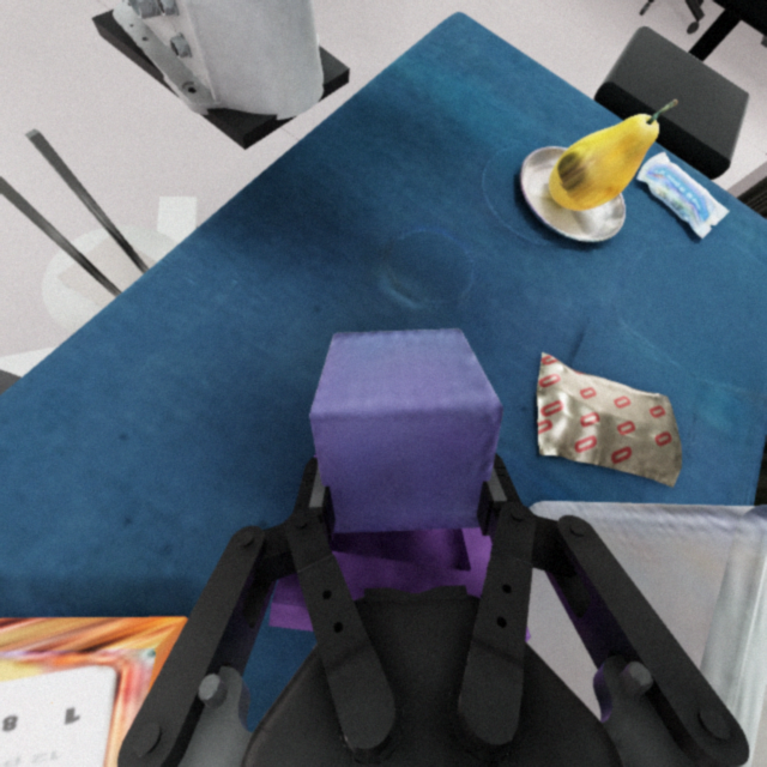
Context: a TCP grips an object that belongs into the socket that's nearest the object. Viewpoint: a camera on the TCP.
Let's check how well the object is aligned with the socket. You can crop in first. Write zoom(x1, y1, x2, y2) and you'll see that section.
zoom(230, 310, 540, 620)
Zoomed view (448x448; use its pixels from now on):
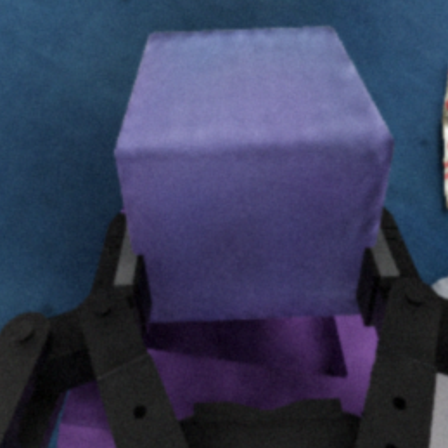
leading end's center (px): [246, 235]
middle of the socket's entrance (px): [237, 270]
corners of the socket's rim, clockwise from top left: [157, 192], [311, 220], [348, 378], [126, 345]
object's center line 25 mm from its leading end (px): [246, 186]
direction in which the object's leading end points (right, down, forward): [0.03, 0.85, 0.53]
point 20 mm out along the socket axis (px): [250, 232]
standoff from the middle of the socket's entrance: 13.5 mm
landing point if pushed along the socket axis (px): [238, 260]
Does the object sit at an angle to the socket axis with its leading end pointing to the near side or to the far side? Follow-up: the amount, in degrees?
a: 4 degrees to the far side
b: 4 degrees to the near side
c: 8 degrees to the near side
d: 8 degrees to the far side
d
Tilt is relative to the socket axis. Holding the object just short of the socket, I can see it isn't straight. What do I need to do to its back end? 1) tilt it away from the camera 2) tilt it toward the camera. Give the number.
1
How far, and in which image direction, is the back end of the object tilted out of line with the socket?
13° to the left
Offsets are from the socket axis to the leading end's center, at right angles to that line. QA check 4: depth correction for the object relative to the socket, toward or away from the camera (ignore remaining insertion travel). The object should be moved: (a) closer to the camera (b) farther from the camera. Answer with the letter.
a
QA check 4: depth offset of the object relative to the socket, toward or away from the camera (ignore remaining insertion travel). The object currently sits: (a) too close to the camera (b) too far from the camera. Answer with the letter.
b
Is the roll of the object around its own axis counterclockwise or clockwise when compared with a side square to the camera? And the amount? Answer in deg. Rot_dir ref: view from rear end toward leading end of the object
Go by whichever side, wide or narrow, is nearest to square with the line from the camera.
3 degrees counterclockwise
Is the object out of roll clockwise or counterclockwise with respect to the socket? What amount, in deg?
1 degree counterclockwise
